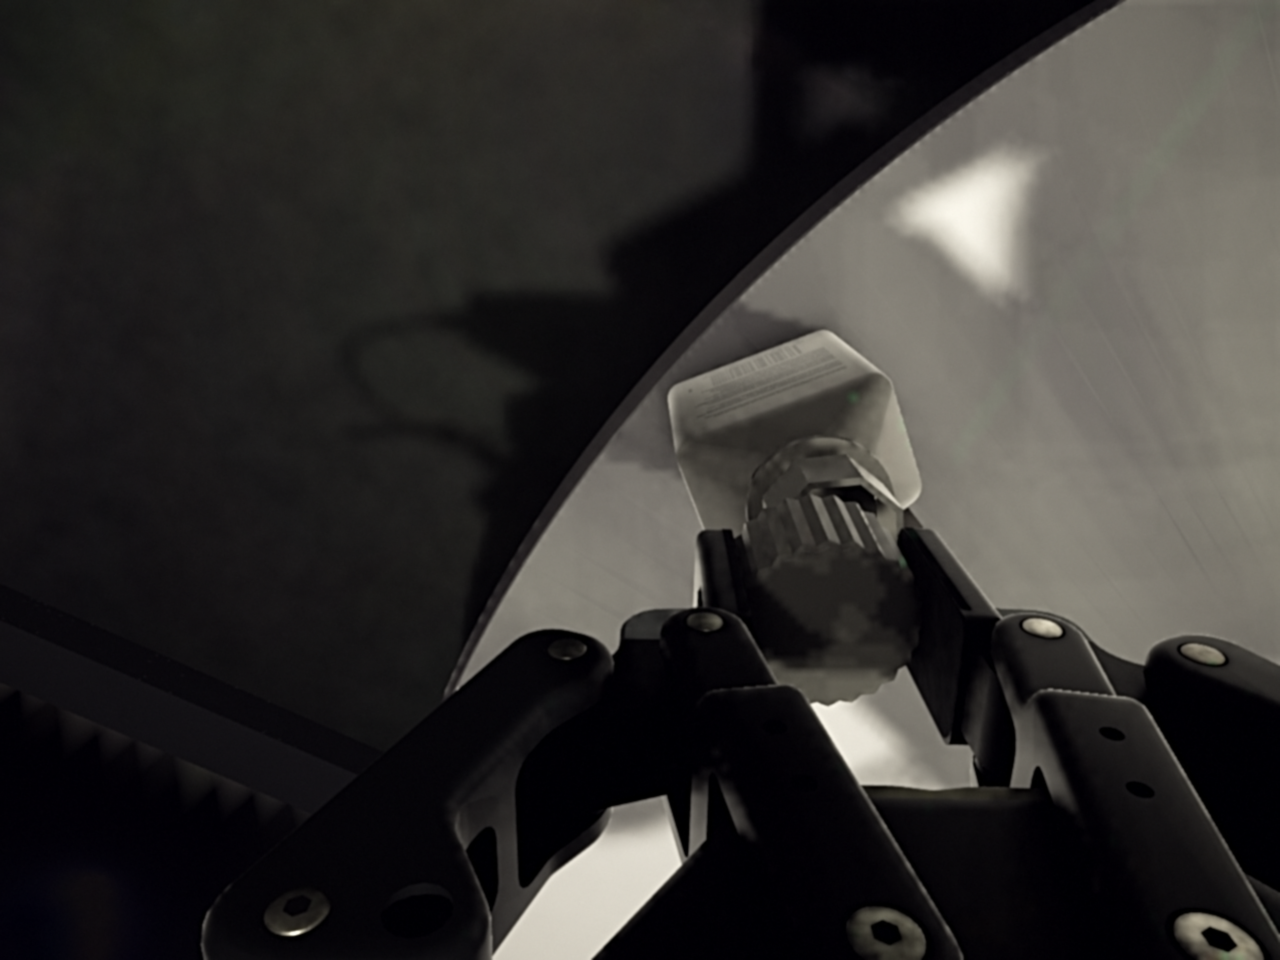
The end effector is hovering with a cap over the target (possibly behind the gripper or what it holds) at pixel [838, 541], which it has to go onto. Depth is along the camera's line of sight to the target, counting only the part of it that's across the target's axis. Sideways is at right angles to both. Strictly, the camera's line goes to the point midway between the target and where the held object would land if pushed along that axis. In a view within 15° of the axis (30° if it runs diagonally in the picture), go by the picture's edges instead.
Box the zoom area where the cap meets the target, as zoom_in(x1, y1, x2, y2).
zoom_in(620, 390, 1010, 780)
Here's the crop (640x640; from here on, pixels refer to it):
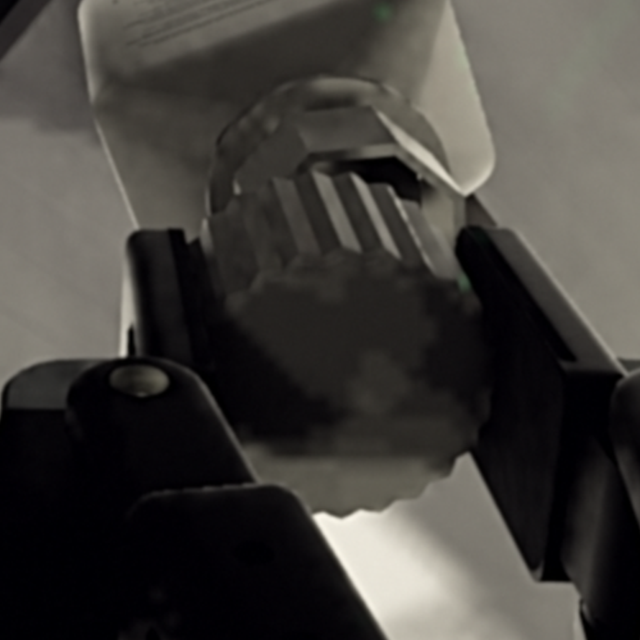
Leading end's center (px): (311, 303)
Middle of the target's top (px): (359, 249)
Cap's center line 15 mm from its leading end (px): (336, 372)
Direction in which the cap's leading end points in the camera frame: [0.00, -0.38, 0.92]
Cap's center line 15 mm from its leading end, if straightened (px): (337, 363)
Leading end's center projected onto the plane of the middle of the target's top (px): (293, 261)

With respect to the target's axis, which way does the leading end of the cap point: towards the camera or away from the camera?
Towards

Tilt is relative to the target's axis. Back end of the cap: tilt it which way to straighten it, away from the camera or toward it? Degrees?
Toward the camera, 3.5°
